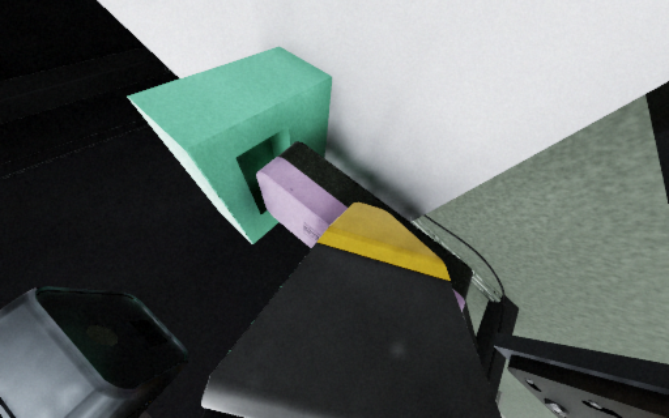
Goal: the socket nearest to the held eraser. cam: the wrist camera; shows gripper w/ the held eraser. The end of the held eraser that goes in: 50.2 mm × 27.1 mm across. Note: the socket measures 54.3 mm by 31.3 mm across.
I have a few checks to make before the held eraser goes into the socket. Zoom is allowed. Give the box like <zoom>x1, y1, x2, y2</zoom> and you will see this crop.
<zoom>190, 80, 380, 270</zoom>
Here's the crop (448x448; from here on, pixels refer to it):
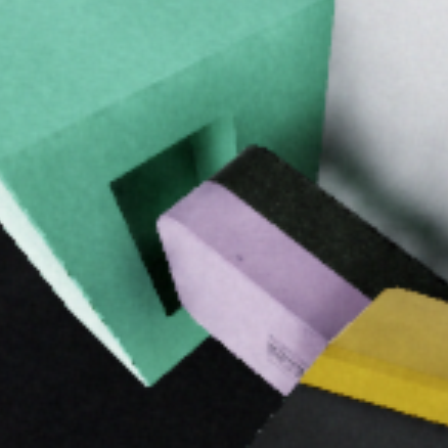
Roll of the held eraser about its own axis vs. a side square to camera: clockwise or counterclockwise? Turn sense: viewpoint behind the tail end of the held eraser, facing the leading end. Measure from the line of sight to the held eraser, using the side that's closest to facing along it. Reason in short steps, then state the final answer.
Across its leading end, its midline runs from (165,263) to (243,199)
Square to the camera, that would run from (171,271) to (240,188)
So it's rolled about 24° clockwise
=> Clockwise
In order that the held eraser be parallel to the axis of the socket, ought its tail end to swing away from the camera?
No
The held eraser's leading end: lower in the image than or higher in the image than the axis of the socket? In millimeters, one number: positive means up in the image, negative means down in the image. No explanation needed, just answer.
1.6
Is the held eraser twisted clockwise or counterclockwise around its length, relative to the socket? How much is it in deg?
Counterclockwise, 1°
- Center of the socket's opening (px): (195,228)
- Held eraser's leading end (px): (206,229)
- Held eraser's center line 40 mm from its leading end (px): (329,327)
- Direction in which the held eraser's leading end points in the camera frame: [-0.78, -0.61, 0.14]
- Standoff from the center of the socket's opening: 2.4 mm
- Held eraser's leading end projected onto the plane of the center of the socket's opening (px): (199,224)
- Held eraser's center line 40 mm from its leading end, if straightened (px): (325,327)
